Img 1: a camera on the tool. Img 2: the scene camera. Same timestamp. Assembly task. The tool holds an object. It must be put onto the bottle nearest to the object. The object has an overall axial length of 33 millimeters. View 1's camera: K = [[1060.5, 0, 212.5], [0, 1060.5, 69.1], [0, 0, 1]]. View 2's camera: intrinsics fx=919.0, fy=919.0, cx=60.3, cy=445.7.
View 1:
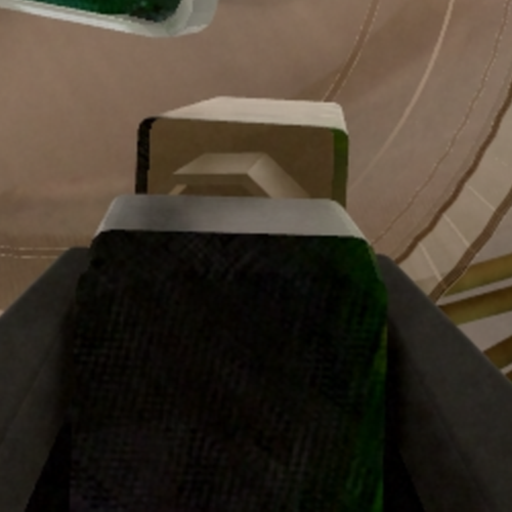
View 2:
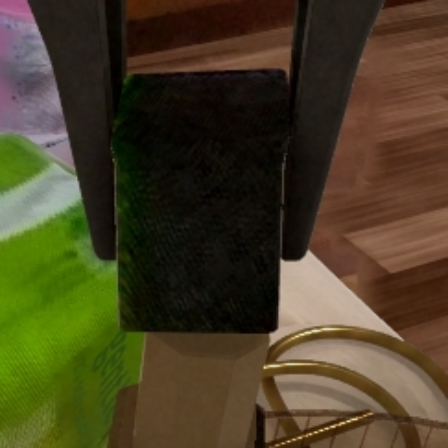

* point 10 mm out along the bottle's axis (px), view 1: (200, 281)
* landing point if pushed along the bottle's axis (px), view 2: (197, 297)
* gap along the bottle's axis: 4 mm
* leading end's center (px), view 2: (200, 281)
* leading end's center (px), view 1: (223, 329)
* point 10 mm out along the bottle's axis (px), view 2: (215, 273)
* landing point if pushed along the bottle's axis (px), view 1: (227, 321)
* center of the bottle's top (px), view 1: (211, 264)
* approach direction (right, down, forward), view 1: [0.13, -0.01, 0.99]
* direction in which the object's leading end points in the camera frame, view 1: [0.00, 0.01, 1.00]
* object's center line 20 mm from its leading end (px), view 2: (201, 181)
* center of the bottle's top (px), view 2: (207, 320)
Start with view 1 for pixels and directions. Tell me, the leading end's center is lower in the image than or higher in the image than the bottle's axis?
lower
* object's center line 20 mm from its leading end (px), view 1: (226, 377)
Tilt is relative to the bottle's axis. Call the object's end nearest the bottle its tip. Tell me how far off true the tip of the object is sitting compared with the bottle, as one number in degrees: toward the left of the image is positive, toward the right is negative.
7°
